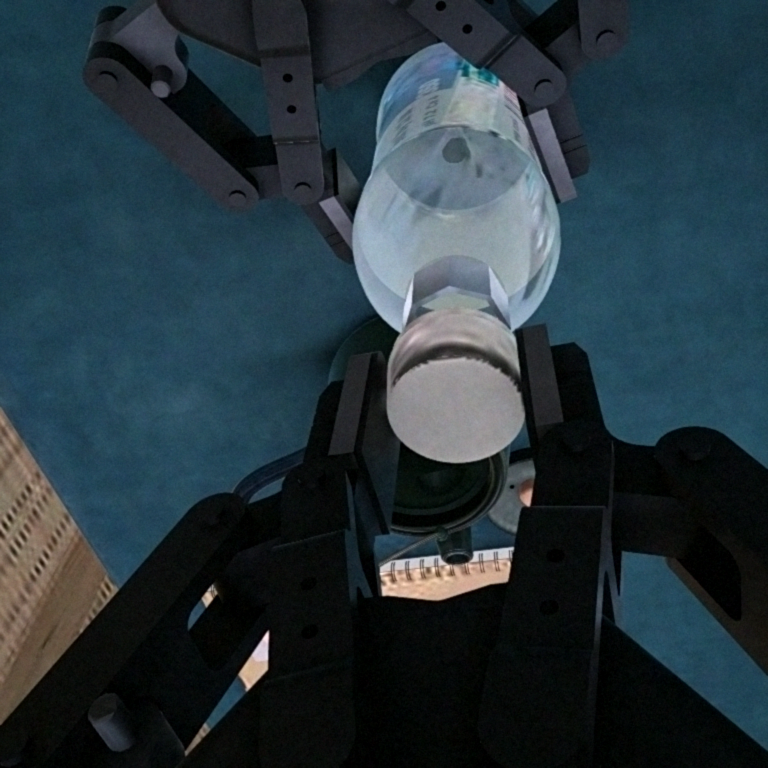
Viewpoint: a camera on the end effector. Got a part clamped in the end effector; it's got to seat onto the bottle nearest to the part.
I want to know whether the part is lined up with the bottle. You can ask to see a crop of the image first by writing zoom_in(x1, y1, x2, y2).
zoom_in(350, 230, 590, 470)
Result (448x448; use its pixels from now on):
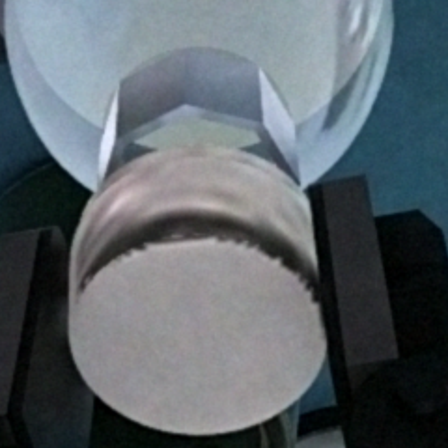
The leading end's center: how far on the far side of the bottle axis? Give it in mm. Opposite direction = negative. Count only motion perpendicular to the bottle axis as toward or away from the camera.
3.9
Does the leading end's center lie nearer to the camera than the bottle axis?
no
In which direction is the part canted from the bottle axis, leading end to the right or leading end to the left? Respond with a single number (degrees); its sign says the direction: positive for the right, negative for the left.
-0.3
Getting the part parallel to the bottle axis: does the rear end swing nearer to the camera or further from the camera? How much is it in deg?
nearer, 1.0°
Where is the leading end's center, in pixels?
(197, 246)
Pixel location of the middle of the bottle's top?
(197, 194)
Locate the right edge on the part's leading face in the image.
(320, 245)
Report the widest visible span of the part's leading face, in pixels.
243 px
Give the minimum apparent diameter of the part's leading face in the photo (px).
198 px
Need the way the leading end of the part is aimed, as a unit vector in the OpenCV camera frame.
[0.06, -0.59, 0.80]
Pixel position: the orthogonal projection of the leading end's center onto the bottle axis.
(196, 220)
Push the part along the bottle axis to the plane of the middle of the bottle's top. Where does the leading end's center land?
(197, 220)
